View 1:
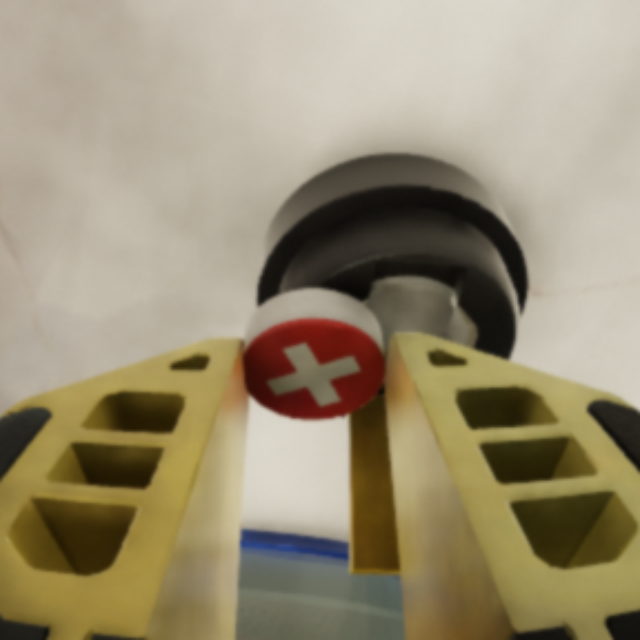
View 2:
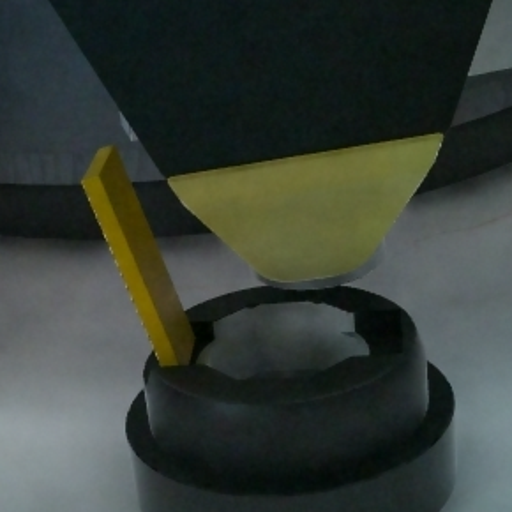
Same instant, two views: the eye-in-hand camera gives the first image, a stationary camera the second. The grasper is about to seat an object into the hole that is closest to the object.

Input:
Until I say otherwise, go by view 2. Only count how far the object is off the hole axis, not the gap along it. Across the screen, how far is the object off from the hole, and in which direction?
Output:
5.0 mm to the right
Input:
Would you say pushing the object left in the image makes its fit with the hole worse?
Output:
No
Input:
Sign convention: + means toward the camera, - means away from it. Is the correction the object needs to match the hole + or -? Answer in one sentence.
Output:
The correction is +.
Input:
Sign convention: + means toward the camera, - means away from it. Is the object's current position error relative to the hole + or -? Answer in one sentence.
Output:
The error is -.
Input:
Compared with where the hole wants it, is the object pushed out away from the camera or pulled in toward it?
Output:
Pushed out
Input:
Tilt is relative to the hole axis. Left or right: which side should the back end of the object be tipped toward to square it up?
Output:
Right
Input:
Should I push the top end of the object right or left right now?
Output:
Right
